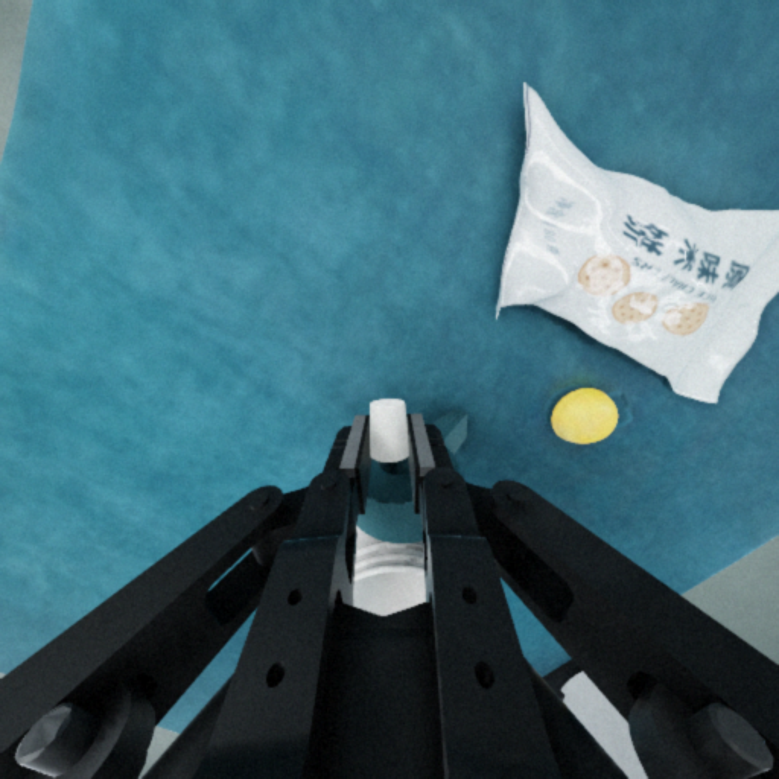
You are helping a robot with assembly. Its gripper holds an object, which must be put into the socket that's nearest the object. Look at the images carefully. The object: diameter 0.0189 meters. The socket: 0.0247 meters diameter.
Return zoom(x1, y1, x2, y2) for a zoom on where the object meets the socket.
zoom(300, 380, 490, 570)
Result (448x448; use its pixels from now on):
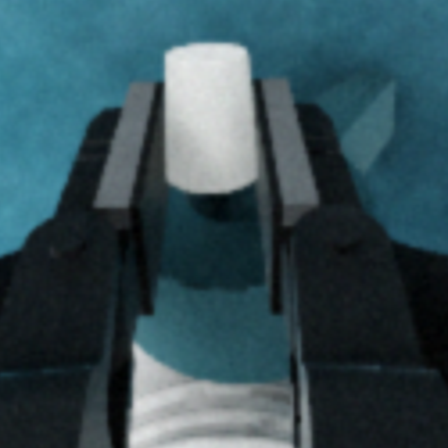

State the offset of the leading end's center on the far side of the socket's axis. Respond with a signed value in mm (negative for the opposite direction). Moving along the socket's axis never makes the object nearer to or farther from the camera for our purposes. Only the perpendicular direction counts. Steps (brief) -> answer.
Leading end at (212, 171), socket at (237, 189)
Gap along the axis ≈ 15.1 mm
Pushed straight in, it lands at (215, 234)
Its miss has a component of 44.5 px nearer to the camera
Scale that way ≈ 2.81 px/mm
Offset = 44.5 / 2.81 = 15.8 mm
=> -15.8

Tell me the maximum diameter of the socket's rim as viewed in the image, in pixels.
106 px

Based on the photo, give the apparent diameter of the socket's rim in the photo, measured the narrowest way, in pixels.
62 px

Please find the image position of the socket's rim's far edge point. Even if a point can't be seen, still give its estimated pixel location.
(234, 161)

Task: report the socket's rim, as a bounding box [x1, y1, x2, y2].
[184, 161, 290, 222]

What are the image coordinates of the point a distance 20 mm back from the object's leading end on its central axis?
(207, 74)

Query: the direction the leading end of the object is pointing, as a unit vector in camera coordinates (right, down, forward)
[0.05, 0.98, 0.19]

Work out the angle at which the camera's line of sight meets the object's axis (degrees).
64°

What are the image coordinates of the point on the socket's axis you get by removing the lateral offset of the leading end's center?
(234, 131)
